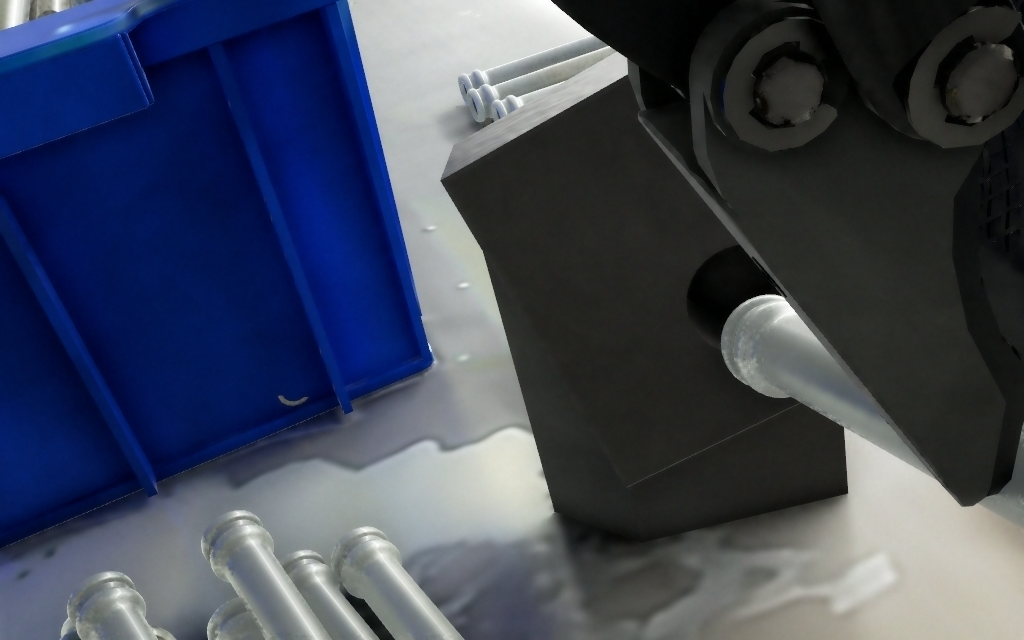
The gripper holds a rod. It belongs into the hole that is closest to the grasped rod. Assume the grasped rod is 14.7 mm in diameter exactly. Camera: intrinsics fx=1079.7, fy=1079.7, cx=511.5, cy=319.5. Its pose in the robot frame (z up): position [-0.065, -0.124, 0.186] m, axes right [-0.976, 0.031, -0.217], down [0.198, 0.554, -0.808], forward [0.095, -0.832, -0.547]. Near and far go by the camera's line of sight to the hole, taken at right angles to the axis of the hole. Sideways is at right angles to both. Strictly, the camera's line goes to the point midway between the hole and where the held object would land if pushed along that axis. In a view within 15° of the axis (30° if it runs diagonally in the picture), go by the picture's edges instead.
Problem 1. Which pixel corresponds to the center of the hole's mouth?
(744, 299)
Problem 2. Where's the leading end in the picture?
(763, 339)
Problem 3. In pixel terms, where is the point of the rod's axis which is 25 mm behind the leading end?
(831, 371)
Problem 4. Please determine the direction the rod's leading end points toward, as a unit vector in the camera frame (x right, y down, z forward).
[-0.14, -0.15, 0.98]
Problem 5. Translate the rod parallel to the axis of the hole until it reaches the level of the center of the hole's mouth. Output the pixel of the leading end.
(742, 300)
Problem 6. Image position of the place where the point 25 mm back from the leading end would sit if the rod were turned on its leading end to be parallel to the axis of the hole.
(799, 406)
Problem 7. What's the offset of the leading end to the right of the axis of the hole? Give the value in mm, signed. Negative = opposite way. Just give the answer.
-0.4
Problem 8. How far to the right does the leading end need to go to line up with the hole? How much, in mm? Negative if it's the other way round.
+0.4
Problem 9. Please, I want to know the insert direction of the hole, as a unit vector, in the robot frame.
[0.00, -0.97, -0.24]
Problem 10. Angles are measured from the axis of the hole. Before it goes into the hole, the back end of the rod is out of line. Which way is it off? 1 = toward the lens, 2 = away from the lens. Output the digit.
1
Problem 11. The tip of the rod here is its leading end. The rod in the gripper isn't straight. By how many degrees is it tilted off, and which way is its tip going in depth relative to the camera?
5°, tip away from the camera
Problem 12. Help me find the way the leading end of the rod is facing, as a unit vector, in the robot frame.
[0.20, -0.90, -0.38]
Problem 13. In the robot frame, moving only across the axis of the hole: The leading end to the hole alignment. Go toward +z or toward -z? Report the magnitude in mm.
+z, 0.1 mm
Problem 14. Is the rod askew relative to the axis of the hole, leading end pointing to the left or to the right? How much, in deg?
left, 14 deg
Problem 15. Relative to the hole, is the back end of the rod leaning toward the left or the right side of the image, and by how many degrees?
Toward the right side, 14 degrees
